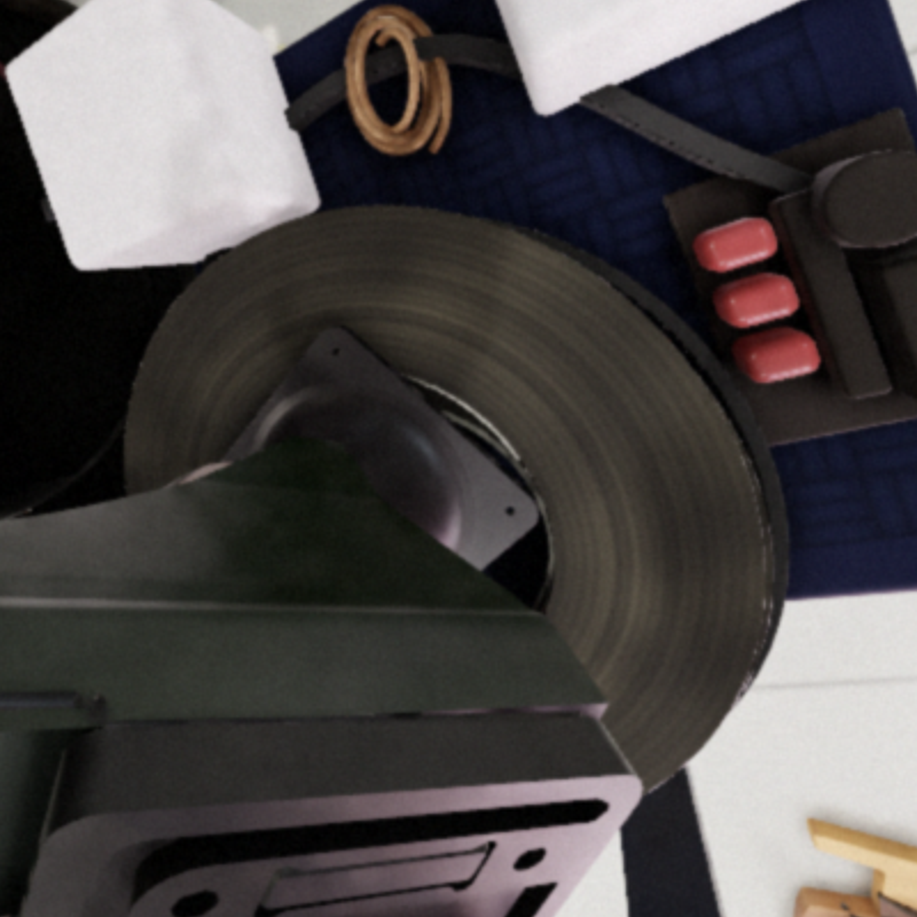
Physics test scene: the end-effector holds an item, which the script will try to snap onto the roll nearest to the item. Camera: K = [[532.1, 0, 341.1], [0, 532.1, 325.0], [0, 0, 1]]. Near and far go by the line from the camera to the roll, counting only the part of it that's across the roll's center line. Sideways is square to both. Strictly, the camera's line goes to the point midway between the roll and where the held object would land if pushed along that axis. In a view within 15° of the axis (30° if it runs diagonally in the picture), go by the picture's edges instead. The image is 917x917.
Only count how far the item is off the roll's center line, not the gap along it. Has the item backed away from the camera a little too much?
No
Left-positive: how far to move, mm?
-12.7 mm
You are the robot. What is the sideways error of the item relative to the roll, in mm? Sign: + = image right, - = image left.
-12.7 mm
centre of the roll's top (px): x=372, y=533
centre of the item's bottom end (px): x=356, y=493
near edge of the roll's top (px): x=573, y=259
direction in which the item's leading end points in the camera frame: [0.36, -0.17, 0.92]
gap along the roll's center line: 1.3 mm
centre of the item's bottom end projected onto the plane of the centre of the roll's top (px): x=357, y=492
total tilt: 1°
